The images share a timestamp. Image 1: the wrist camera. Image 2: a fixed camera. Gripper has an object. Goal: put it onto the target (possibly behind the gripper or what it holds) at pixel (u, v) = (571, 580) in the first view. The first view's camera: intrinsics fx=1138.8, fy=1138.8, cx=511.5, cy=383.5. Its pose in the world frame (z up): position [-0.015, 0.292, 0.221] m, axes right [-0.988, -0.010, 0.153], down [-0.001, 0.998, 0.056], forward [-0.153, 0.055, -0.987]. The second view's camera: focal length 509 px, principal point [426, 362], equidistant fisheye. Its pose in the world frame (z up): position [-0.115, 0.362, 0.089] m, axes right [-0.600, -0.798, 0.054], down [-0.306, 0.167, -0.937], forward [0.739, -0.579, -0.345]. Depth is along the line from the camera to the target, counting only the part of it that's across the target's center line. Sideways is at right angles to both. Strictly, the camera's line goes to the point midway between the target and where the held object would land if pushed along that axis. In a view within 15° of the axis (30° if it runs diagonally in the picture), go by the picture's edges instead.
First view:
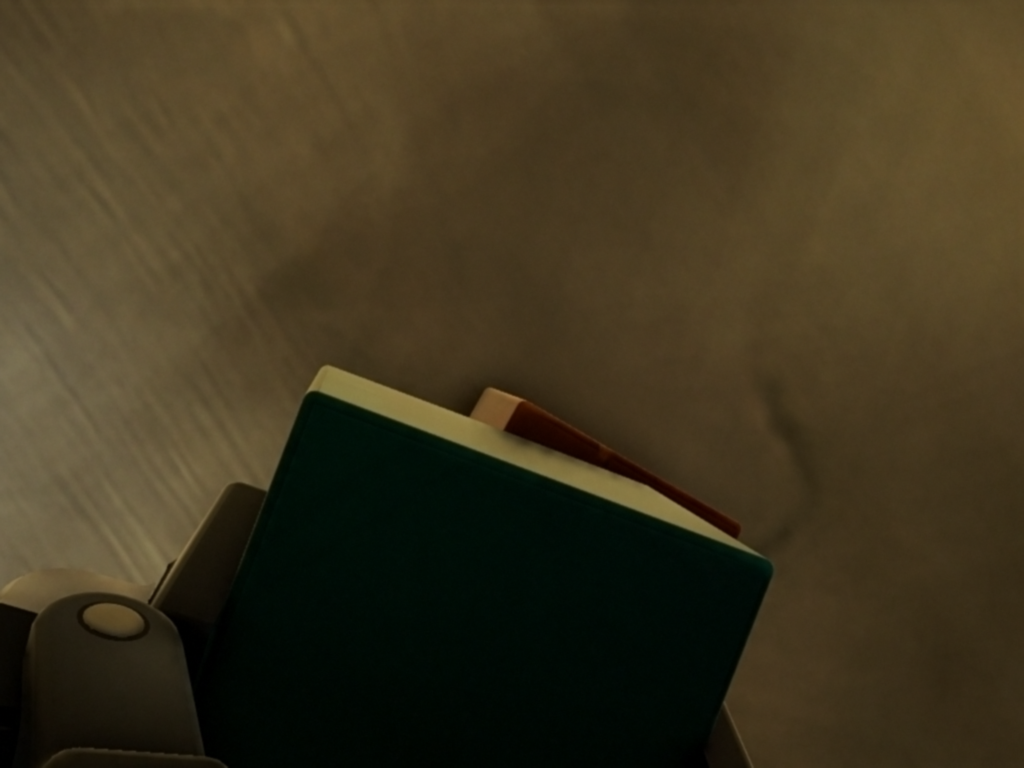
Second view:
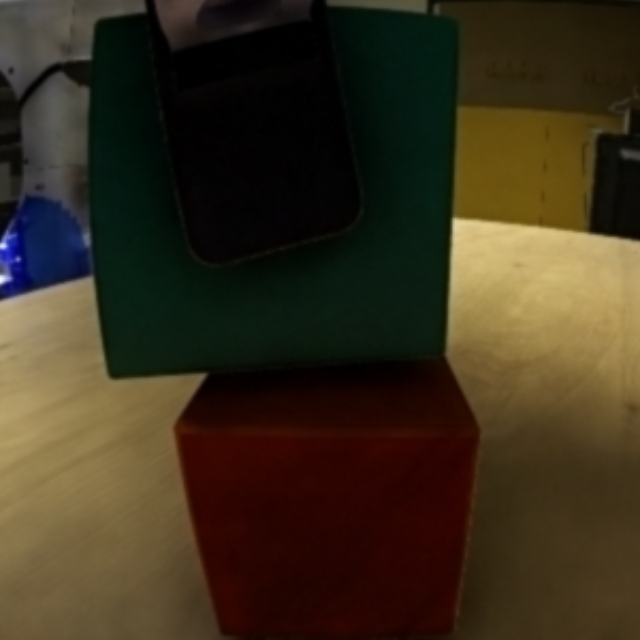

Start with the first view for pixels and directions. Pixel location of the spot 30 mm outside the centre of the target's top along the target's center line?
[623, 638]
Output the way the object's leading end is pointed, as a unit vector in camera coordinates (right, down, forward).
[-0.13, -0.07, 0.99]
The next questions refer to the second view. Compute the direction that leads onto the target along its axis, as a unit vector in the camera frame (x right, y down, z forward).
[-0.05, 0.94, 0.34]
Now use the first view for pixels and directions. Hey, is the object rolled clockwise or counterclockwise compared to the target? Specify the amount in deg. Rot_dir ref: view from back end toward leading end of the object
Counterclockwise, 8.9°
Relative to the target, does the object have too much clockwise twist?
No.
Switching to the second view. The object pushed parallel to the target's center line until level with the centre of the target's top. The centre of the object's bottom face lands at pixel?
[276, 332]
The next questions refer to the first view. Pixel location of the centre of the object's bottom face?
[427, 592]
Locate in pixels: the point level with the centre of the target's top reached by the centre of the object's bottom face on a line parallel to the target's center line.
[426, 590]
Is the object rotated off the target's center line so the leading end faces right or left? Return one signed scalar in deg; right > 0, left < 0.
+1.6
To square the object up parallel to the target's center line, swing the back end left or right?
Right
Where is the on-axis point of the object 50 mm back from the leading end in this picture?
[455, 720]
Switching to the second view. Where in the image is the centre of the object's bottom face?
[276, 324]
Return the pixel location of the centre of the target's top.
[330, 367]
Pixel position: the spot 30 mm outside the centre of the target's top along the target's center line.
[332, 166]
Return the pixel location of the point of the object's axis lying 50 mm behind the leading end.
[275, 51]
